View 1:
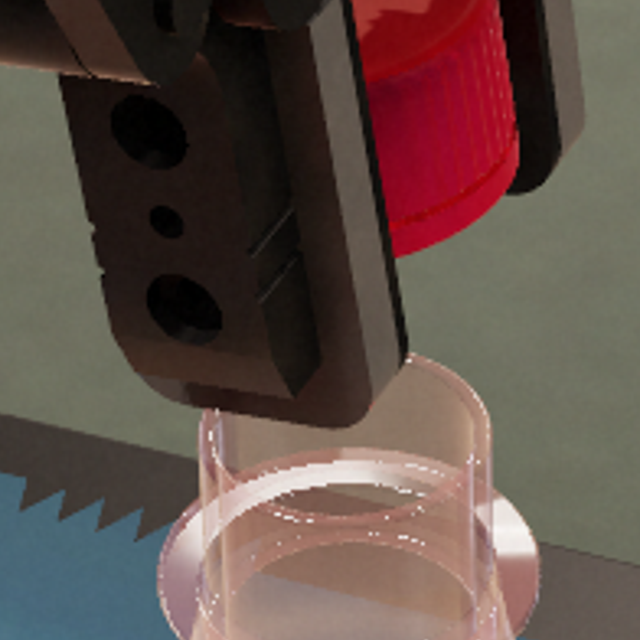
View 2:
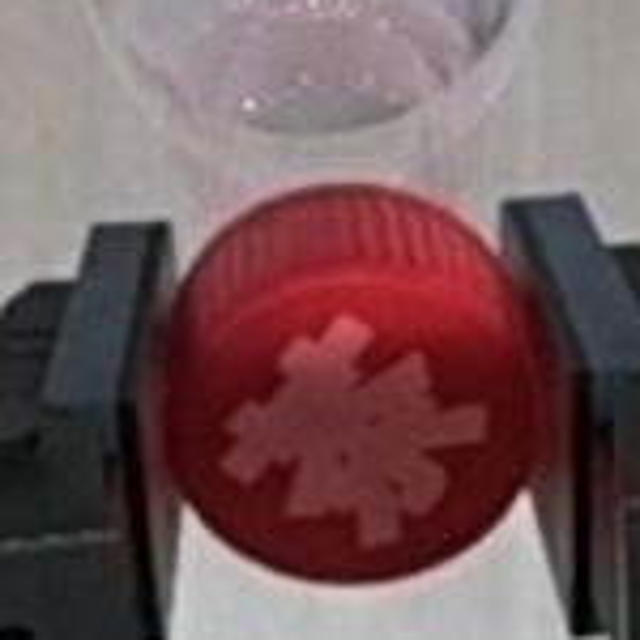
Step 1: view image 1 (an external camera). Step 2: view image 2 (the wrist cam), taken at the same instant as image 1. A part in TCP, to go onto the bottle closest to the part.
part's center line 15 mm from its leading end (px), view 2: (353, 432)
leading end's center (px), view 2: (345, 344)
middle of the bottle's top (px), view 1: (344, 431)
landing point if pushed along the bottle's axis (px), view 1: (345, 432)
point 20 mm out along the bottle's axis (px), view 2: (342, 300)
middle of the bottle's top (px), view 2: (334, 190)
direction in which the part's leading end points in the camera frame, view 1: [0.10, 0.81, 0.58]
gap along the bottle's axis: 26.9 mm
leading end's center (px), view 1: (338, 171)
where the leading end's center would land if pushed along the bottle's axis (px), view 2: (333, 191)
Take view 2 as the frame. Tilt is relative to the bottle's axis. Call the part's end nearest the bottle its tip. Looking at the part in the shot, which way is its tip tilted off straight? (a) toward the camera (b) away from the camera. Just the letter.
b
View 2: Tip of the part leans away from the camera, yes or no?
Yes
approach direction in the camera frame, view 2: [-0.02, -0.32, 0.95]
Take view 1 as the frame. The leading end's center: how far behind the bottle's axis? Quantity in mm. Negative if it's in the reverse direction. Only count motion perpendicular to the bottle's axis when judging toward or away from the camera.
-0.1
